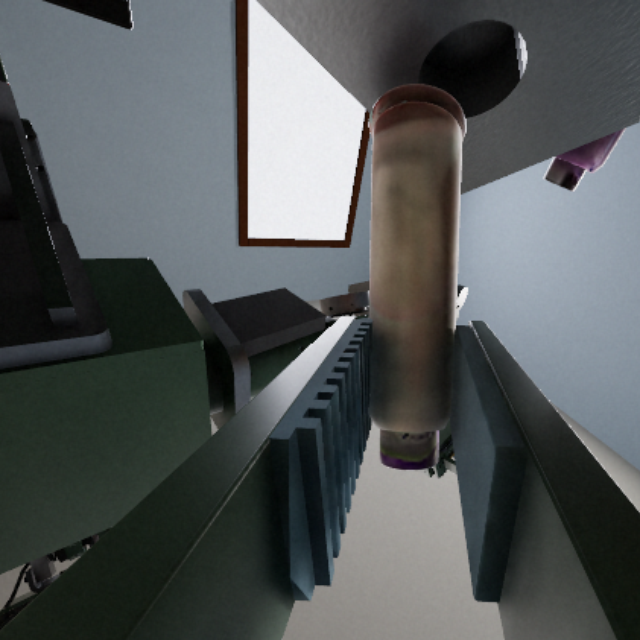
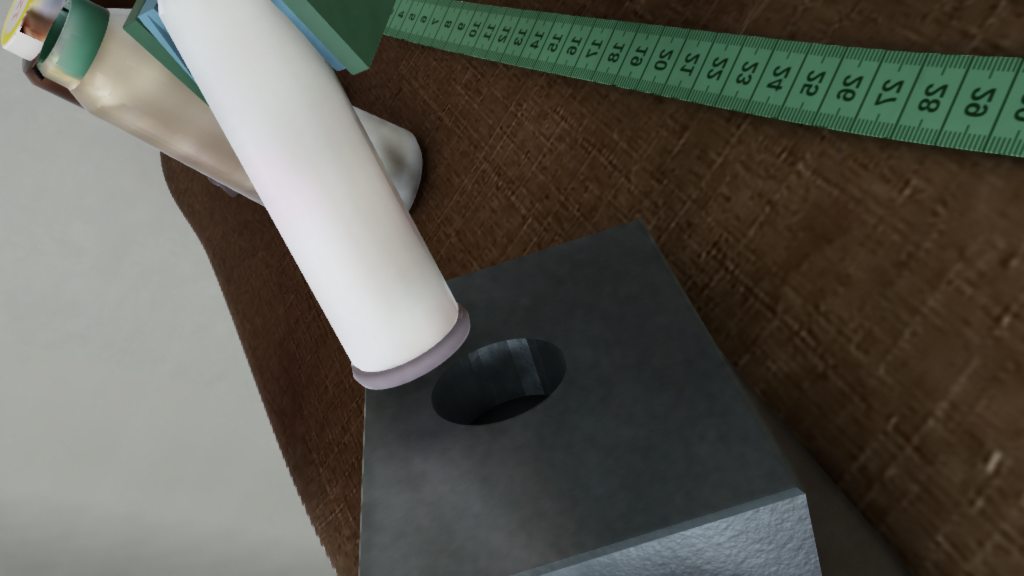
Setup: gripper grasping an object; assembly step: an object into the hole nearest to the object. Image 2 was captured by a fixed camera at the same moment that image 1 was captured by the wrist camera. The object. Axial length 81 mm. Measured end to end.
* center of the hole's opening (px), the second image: (498, 379)
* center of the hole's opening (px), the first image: (471, 77)
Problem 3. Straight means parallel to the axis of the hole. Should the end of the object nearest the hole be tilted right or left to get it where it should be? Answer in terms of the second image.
left
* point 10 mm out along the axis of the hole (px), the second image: (481, 332)
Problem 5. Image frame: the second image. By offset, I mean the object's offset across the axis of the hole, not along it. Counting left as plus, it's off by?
12 mm
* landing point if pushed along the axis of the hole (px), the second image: (428, 385)
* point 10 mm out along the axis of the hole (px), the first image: (476, 118)
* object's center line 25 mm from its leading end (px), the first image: (414, 226)
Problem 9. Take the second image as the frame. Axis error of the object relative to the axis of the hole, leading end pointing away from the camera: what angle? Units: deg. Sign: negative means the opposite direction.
-5
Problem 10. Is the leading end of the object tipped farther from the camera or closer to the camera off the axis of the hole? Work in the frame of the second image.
closer
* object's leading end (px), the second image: (414, 350)
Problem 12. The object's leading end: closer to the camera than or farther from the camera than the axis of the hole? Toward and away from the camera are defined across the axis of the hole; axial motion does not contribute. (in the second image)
farther
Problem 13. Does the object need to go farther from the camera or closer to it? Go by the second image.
Closer to the camera, by 7 mm.
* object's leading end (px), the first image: (417, 123)
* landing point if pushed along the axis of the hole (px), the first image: (413, 91)
